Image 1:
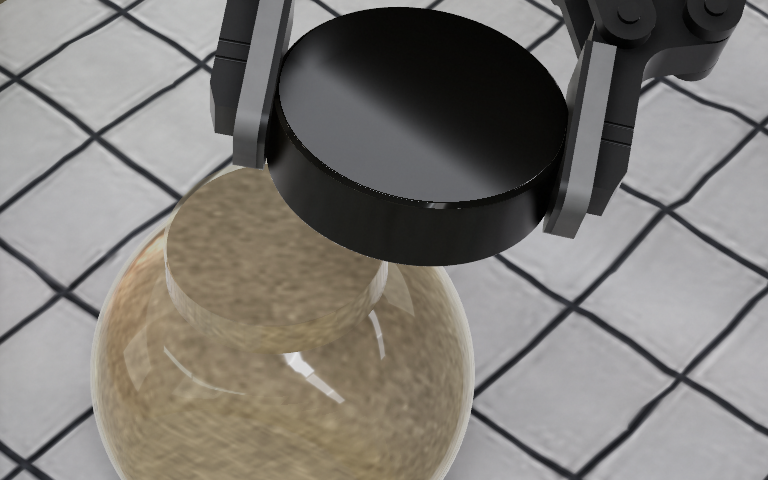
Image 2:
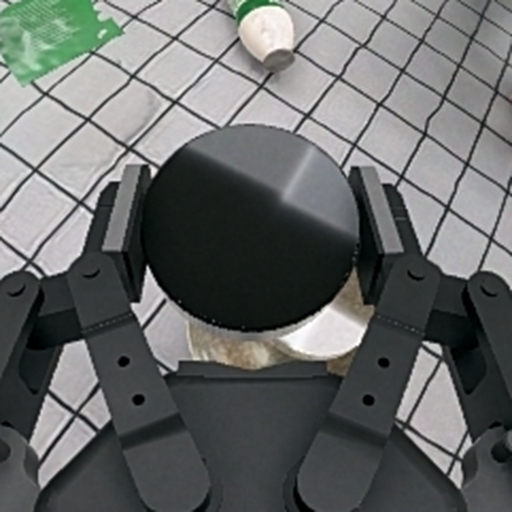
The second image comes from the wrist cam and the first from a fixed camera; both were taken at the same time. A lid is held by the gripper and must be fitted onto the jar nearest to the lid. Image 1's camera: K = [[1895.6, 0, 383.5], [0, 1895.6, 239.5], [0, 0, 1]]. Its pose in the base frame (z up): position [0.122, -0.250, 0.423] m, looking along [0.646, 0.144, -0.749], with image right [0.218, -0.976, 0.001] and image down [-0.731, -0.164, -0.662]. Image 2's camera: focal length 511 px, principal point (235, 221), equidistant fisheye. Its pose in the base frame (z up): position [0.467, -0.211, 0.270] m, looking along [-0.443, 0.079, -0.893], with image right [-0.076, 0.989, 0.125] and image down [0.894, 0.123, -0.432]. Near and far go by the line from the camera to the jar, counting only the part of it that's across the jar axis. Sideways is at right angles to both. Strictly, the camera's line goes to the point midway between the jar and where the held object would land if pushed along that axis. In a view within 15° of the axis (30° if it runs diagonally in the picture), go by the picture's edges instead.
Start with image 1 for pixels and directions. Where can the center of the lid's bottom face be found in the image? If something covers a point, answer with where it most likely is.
(410, 161)
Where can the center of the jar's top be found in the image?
(275, 238)
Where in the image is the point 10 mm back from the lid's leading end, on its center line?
(417, 127)
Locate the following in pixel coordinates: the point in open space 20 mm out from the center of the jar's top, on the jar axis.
(271, 179)
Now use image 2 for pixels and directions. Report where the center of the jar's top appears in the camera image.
(319, 287)
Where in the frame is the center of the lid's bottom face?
(250, 240)
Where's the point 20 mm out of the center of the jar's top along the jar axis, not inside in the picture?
(335, 269)
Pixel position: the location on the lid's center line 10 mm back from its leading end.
(250, 228)
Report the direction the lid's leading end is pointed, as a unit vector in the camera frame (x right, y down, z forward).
[0.00, 0.37, 0.93]
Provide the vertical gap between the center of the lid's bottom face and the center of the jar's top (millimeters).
33.9
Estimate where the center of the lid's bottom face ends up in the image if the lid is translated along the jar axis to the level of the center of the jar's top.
(236, 276)
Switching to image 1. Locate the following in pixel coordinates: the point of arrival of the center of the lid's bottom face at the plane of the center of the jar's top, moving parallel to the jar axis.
(409, 263)
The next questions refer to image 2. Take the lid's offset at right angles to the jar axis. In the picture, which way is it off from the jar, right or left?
left
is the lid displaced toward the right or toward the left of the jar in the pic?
toward the left
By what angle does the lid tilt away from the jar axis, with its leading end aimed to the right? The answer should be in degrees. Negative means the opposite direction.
+4
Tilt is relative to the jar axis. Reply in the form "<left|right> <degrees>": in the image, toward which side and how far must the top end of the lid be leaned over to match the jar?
right 4
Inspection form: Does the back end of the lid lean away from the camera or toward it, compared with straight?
The back end leans 7° toward the camera.
